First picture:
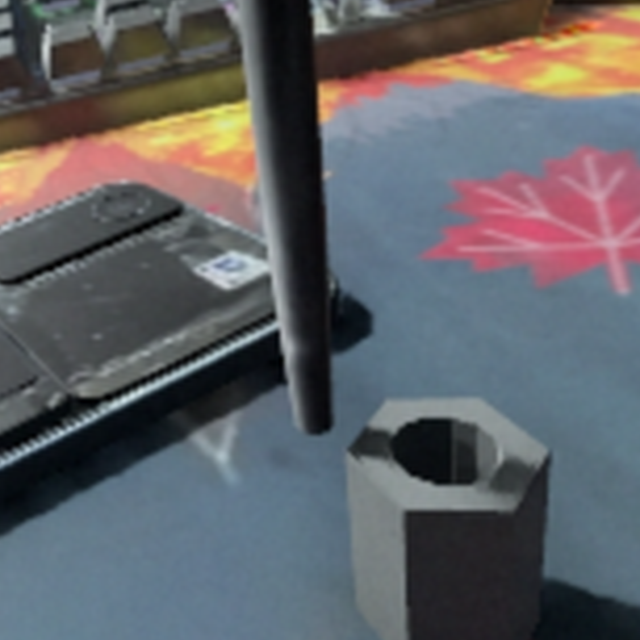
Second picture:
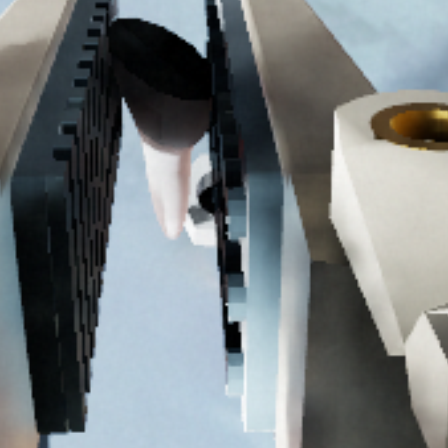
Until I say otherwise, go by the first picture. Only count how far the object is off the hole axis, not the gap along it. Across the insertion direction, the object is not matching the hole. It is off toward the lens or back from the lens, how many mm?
Back from the lens, 3 mm.
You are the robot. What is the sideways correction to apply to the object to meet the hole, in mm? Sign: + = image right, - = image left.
+11 mm
